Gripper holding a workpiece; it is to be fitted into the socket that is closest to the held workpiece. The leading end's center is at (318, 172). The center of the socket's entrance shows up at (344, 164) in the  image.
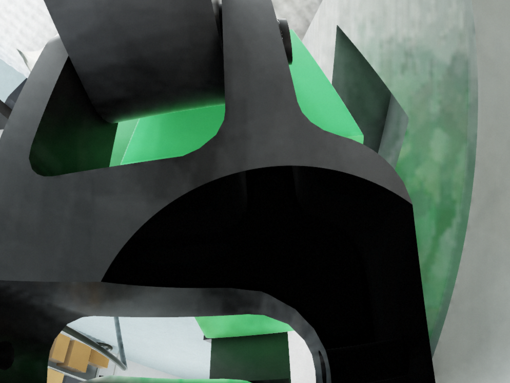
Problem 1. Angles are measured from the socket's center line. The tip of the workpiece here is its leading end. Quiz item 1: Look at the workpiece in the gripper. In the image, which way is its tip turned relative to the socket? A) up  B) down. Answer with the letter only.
A
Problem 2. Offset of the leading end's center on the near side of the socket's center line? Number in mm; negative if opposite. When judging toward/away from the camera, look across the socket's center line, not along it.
5
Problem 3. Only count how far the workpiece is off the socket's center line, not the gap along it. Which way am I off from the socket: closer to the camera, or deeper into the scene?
Closer to the camera.
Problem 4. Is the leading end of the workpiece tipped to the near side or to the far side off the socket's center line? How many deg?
far side, 1°
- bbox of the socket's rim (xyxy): [318, 24, 409, 319]
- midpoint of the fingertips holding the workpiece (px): (235, 188)
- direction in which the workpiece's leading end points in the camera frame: [0.99, -0.12, -0.10]
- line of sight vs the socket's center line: 76°
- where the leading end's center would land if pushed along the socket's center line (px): (348, 173)
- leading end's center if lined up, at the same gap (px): (316, 163)
